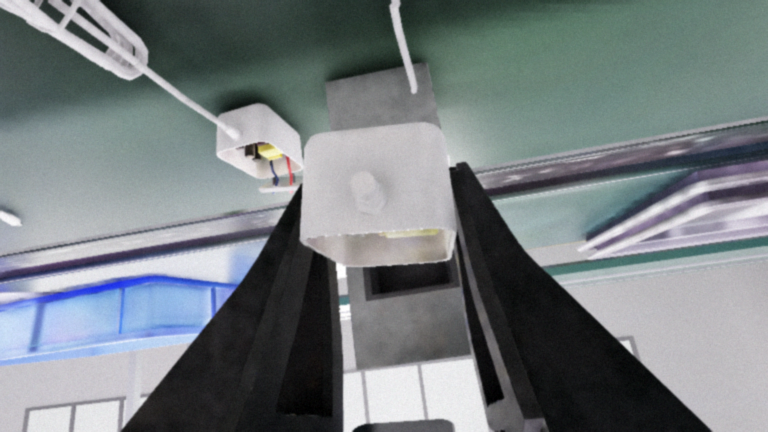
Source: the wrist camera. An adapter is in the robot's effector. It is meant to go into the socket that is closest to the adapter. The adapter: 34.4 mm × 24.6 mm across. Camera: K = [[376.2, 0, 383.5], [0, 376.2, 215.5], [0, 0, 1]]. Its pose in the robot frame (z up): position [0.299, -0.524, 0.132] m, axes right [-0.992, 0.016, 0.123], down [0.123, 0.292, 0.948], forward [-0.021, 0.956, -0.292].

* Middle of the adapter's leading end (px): (395, 228)
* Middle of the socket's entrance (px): (407, 259)
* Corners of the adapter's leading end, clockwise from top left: (352, 198), (435, 190), (441, 262), (354, 267)
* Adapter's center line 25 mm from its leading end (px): (385, 207)
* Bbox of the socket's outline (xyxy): [364, 224, 453, 295]
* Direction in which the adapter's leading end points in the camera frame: [0.14, 0.26, 0.96]
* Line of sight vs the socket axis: 10°

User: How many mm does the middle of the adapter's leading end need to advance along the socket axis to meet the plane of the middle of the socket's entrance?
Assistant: Unclear when looking along the axis: about 38 to 56 mm. A look from the side would settle it.
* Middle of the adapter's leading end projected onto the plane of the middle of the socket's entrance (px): (405, 254)

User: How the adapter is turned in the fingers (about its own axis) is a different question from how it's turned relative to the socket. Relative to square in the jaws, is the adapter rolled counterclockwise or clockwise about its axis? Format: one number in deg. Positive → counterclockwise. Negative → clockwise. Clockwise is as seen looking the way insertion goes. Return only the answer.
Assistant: -3

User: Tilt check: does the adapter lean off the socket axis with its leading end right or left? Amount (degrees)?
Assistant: 0°

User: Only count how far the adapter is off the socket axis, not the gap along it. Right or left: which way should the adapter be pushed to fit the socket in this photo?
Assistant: It should be pushed to the right.

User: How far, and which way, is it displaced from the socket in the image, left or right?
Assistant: 0.9 mm left

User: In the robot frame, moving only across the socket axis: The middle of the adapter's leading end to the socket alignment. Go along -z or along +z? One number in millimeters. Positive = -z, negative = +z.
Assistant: -2.3

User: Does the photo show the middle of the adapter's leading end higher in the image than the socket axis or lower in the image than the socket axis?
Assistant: Higher

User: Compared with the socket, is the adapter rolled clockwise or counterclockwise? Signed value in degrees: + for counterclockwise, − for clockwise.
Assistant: -6

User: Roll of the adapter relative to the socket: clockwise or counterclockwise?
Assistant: Clockwise

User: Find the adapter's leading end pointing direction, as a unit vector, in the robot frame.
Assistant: [-0.12, 0.99, -0.01]

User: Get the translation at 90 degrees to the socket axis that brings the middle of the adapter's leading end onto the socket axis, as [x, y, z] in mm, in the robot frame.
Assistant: [-0.6, -0.1, 2.3]

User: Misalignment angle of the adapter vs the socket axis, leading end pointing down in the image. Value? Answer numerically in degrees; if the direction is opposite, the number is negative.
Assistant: -1

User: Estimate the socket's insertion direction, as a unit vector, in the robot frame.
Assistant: [-0.11, 0.99, 0.00]
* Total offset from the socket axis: 2.4 mm
